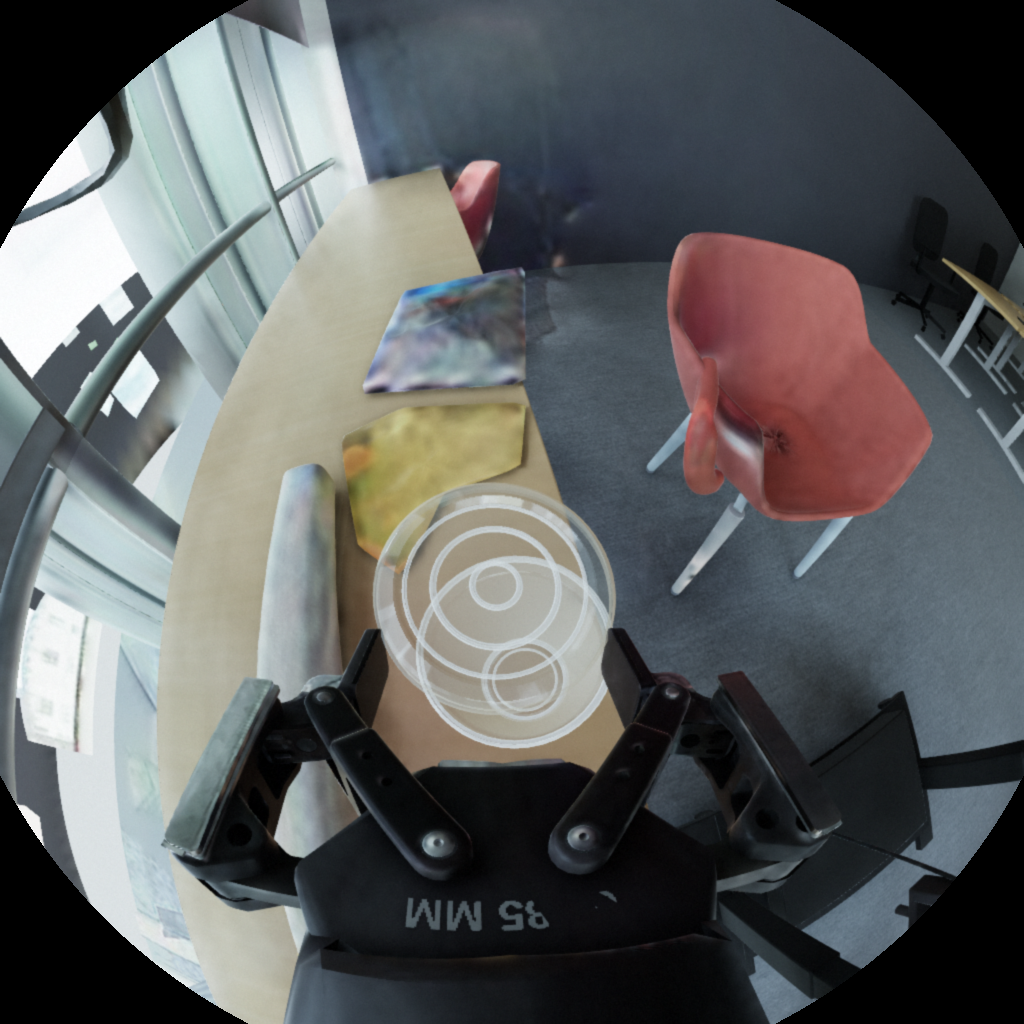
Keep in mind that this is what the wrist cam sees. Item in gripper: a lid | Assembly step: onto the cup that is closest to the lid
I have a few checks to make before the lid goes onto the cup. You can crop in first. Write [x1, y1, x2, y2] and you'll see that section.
[260, 370, 730, 840]
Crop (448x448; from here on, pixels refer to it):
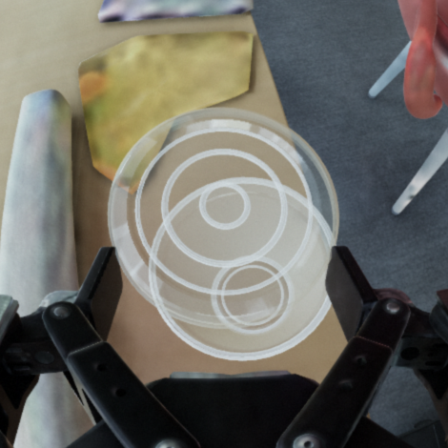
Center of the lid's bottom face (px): (224, 211)
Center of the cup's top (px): (241, 264)
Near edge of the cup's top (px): (276, 355)
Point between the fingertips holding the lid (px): (223, 252)
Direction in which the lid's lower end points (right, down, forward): [-0.09, 0.50, 0.86]
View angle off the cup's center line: 13°
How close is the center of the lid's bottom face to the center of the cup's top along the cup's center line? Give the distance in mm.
Hard to tell from nearly end-on: roughly 27 to 47 mm. A side view would help.
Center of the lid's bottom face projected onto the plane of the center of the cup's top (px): (231, 232)
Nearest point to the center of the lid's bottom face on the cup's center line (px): (236, 248)
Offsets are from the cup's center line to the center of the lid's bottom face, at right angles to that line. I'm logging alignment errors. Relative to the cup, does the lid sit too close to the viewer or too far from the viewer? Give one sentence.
It sits too far from the viewer.
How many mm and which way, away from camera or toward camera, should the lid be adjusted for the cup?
17.0 mm toward the camera.
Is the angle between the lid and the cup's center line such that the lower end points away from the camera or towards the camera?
Away
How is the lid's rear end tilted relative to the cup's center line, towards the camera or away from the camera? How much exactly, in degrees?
Towards, 4°
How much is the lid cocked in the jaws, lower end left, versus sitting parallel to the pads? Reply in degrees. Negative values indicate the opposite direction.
+2
